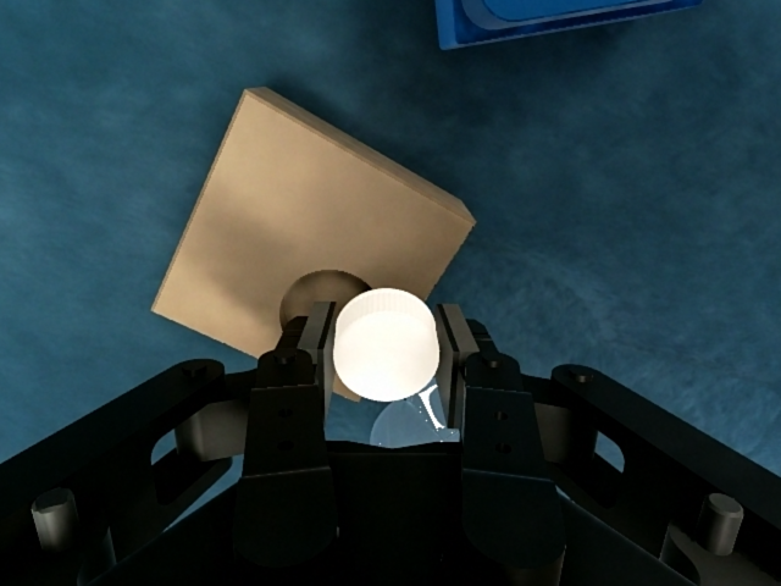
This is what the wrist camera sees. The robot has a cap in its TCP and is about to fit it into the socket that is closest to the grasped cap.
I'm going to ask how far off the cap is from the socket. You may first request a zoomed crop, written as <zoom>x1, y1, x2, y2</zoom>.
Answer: <zoom>140, 170, 510, 540</zoom>
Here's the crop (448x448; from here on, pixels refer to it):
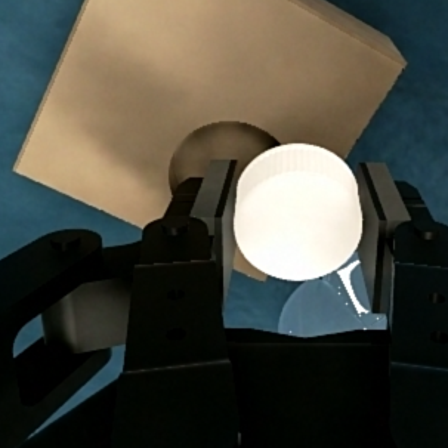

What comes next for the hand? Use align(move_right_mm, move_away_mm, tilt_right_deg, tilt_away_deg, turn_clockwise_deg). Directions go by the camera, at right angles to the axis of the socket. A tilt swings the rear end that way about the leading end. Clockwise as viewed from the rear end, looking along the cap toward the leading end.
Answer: align(-17.6, -1.5, 0, -2, 0)

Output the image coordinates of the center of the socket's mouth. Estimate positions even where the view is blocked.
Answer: (231, 179)

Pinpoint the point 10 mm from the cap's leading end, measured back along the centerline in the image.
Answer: (298, 219)

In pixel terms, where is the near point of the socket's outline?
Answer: (233, 121)

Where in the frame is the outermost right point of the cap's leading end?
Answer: (357, 201)

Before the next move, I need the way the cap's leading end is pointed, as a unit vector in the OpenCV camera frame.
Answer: [-0.03, -0.44, 0.90]

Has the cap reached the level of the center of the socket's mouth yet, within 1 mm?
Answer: no

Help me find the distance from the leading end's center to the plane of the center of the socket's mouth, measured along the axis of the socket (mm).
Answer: 6.3

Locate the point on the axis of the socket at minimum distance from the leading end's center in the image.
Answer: (229, 190)

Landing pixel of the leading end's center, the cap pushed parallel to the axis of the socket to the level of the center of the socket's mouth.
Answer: (296, 187)
